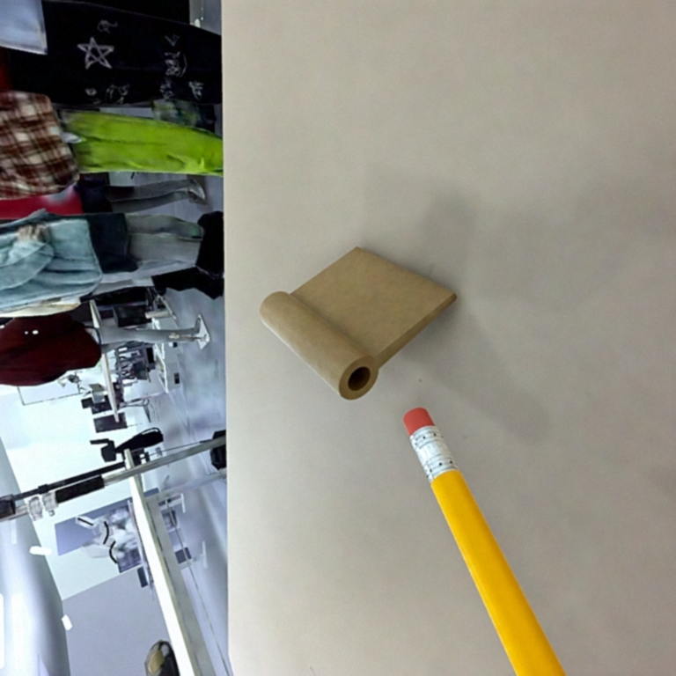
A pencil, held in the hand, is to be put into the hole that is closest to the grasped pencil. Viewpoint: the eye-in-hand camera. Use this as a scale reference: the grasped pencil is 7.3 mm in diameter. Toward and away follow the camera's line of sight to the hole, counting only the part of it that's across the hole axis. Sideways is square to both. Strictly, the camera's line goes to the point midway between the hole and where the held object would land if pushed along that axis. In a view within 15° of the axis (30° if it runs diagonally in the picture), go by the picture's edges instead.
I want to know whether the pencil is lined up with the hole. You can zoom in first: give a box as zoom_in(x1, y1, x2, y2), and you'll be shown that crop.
zoom_in(300, 270, 590, 560)
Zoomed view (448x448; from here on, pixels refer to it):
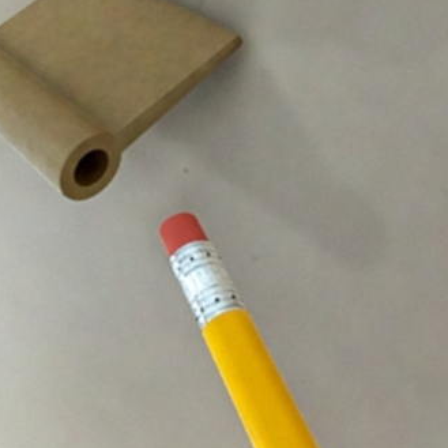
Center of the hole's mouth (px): (91, 168)
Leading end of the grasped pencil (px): (177, 224)
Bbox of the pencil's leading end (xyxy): [158, 210, 195, 236]
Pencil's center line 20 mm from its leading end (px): (230, 333)
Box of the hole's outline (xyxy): [73, 149, 108, 186]
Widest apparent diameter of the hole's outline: 44 px
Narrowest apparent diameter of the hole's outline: 28 px
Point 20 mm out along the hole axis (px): (156, 222)
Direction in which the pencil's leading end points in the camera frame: [-0.25, -0.65, 0.72]
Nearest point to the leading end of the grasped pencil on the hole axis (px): (189, 251)
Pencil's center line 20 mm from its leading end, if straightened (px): (272, 302)
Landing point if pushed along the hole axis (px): (76, 141)
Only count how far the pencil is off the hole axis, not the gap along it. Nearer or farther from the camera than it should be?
nearer
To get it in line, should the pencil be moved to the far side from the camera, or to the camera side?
To the far side from the camera, 8.7 mm.
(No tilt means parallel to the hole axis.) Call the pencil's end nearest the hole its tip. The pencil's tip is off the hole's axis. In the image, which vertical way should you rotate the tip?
Down
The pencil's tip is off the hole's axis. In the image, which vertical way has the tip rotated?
Up
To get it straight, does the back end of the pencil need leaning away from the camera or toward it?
Away from the camera
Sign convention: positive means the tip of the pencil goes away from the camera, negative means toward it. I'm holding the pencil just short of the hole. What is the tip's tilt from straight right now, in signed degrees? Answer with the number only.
4
